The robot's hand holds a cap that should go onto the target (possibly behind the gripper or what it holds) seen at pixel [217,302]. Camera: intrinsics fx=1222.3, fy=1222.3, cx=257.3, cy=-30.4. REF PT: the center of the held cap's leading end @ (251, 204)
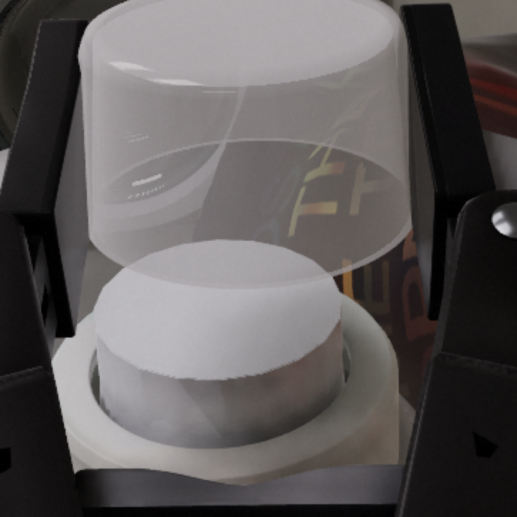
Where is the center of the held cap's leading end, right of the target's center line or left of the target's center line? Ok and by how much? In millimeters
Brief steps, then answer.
Leading end at (251, 204), target at (217, 302)
Gap along the axis ≈ 29.1 mm
Pushed straight on, it lands at (258, 383)
Its miss has a component of 37.2 px right
Scale that way ≈ 6.51 px/mm
Offset = 37.2 / 6.51 = 5.7 mm
=> right, 5.7 mm
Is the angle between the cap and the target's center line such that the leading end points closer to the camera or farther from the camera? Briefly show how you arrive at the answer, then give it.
If it were straight, the cap would be seen about 62° from end-on
It's seen about 64° from end-on
Its upper end leans 64 - 62 = 2° farther from the camera, so its leading end points closer to the camera
=> closer
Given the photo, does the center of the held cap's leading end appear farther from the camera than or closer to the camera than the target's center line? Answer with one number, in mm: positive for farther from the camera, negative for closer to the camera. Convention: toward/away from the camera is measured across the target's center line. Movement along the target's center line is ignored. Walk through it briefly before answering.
Leading end at (251, 204), target at (217, 302)
Gap along the axis ≈ 29.1 mm
Pushed straight on, it lands at (258, 383)
Its miss has a component of 83.0 px closer to the camera
Scale that way ≈ 3.84 px/mm
Offset = 83.0 / 3.84 = 21.6 mm
=> -21.6
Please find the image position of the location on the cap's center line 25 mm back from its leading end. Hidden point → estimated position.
(243, 32)
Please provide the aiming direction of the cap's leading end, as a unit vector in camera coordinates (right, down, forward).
[0.04, 0.97, 0.26]
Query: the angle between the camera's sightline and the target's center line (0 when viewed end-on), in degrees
57 degrees
